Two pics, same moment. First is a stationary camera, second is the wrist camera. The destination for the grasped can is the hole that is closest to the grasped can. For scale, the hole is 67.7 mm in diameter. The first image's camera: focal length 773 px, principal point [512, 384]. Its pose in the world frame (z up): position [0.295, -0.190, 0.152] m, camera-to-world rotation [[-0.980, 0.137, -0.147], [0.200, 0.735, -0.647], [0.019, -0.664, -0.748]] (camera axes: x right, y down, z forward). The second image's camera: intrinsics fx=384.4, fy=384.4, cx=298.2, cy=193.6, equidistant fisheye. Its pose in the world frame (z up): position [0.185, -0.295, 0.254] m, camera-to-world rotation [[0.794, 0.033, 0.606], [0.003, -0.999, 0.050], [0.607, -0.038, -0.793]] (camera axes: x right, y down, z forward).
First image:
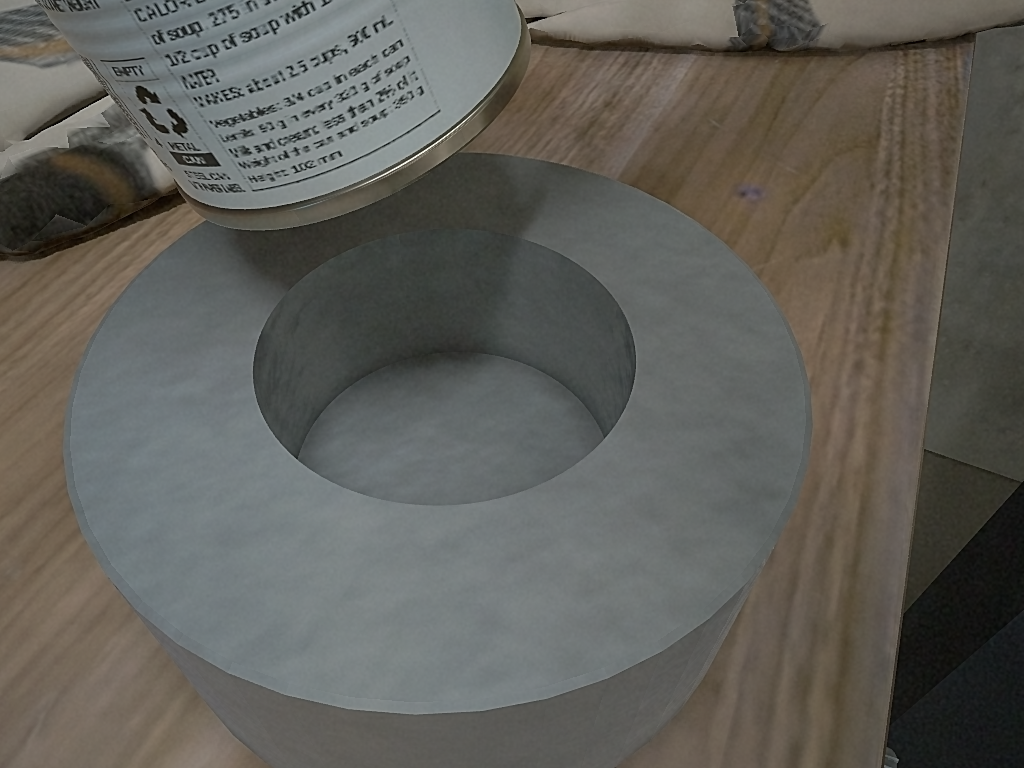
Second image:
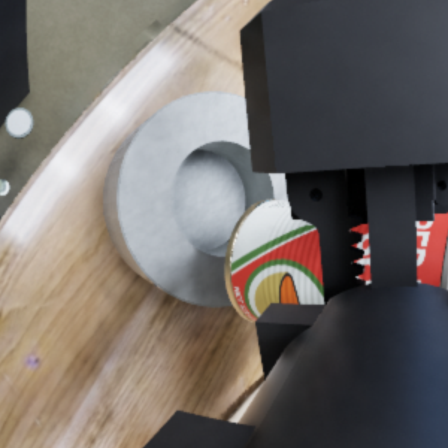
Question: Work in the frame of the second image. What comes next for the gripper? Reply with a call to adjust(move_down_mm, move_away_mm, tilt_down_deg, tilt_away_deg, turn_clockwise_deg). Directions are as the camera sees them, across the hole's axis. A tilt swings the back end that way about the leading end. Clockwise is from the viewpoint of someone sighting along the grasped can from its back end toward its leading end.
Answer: adjust(-33.4, -13.5, -1, -19, 0)

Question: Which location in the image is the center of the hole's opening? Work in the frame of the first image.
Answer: [446, 344]

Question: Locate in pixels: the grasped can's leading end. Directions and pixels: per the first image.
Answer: [352, 103]

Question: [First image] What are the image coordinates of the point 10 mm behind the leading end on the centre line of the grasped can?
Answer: [325, 51]

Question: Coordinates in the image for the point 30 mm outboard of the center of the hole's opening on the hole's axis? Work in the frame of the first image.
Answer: [438, 204]

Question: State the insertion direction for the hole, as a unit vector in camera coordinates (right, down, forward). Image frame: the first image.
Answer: [-0.02, 0.66, 0.75]

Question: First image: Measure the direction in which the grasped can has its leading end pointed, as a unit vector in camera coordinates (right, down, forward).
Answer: [0.30, 0.61, 0.73]

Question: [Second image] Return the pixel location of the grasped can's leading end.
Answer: [268, 261]

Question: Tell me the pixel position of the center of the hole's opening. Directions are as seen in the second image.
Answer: [226, 198]

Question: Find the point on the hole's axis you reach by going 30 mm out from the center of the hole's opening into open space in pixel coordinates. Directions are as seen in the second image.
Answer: [252, 196]

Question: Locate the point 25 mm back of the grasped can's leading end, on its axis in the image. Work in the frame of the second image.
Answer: [307, 267]

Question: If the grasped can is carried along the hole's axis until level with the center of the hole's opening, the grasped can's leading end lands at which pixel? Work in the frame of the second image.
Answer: [241, 256]

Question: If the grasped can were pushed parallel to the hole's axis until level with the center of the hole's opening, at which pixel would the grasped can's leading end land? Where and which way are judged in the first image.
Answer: [371, 234]

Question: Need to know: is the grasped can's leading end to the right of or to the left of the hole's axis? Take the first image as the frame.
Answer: left

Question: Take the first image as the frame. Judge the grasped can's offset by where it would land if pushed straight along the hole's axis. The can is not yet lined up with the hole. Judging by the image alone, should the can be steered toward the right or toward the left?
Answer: Toward the right
